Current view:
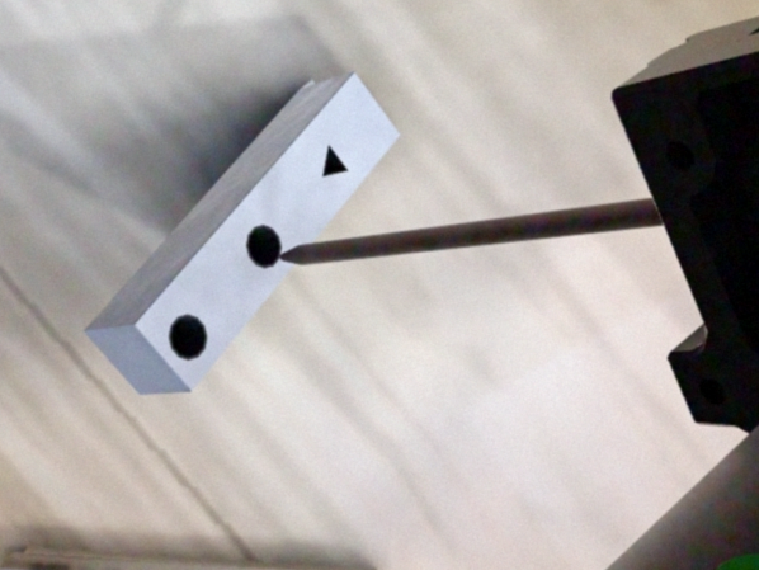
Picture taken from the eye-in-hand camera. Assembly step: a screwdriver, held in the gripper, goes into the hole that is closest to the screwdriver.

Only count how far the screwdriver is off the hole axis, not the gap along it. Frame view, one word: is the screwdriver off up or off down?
down
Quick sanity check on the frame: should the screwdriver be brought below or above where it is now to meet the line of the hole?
Above
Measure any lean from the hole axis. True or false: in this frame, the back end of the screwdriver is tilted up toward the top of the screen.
False
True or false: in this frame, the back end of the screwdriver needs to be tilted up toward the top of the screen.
True
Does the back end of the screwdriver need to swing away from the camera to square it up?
Yes
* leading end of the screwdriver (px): (281, 257)
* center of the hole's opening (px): (264, 246)
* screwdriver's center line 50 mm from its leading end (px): (413, 241)
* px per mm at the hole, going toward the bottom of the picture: 4.1
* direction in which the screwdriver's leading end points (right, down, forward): [-0.54, 0.07, 0.84]
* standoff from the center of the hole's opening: 6.5 mm
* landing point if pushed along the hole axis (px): (265, 260)
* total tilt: 4°
